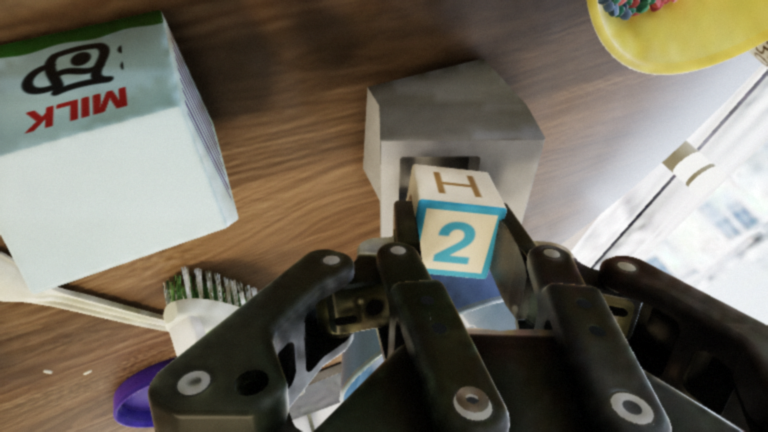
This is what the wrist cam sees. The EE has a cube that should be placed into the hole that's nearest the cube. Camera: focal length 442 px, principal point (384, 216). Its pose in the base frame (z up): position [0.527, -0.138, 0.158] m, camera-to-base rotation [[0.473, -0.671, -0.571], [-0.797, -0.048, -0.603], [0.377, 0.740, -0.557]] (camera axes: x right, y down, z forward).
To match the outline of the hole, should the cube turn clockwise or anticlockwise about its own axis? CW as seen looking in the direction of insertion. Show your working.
Across its leading end, its midline runs from (406, 197) to (479, 205)
Matched to the hole, that would run from (405, 201) to (480, 200)
So it's rolled about 7° clockwise
So: Anticlockwise
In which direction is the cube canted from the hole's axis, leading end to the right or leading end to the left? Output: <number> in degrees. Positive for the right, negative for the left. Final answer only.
-2
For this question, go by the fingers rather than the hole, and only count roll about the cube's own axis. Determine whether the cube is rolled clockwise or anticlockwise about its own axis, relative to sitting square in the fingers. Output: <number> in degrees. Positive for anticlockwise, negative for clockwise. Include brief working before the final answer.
Across its leading end, its midline runs from (406, 197) to (479, 205)
Square in the fingers, that would run from (405, 200) to (480, 202)
So it's rolled about 5° clockwise
So: -5
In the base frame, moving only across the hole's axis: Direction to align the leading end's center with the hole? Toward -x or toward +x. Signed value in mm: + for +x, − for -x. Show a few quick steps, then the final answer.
Move to the right ≈ -1.5 mm, along [0.66, -0.69, 0.31]
Move away from the viewer ≈ 0.4 mm, along [-0.75, -0.60, 0.27]
x: -1.5 × 0.66 + 0.4 × -0.75 = -1.3 mm
So: -1.3
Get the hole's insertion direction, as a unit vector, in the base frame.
[0.00, -0.41, -0.91]
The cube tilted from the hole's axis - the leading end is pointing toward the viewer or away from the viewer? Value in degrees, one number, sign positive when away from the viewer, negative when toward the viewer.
11
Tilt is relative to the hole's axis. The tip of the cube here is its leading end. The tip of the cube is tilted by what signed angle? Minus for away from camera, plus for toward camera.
-11°
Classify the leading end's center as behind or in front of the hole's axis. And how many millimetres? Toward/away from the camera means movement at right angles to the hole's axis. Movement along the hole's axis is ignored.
0.4 mm in front
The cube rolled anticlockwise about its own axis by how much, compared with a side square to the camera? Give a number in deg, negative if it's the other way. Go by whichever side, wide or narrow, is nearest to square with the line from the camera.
-25
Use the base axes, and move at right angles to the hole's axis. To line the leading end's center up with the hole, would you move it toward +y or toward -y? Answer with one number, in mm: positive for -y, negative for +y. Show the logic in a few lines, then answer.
Move to the right ≈ -1.5 mm, along [0.66, -0.69, 0.31]
Move away from the viewer ≈ 0.4 mm, along [-0.75, -0.60, 0.27]
y: -1.5 × -0.69 + 0.4 × -0.6 = 0.8 mm
So: -0.8
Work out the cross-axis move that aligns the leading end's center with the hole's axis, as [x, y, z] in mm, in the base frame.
[-1.3, 0.8, -0.4]
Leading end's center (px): (443, 201)
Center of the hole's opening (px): (437, 188)
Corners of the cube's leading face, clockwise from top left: (412, 162), (488, 171), (471, 236), (400, 229)
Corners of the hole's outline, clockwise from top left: (400, 156), (480, 156), (470, 217), (398, 218)
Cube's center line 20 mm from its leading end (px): (450, 226)
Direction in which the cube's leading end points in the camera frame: [-0.02, -0.50, 0.86]
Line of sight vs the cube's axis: 29°
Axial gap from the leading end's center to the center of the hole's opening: 9.2 mm
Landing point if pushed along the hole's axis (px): (440, 187)
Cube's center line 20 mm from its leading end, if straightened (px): (449, 234)
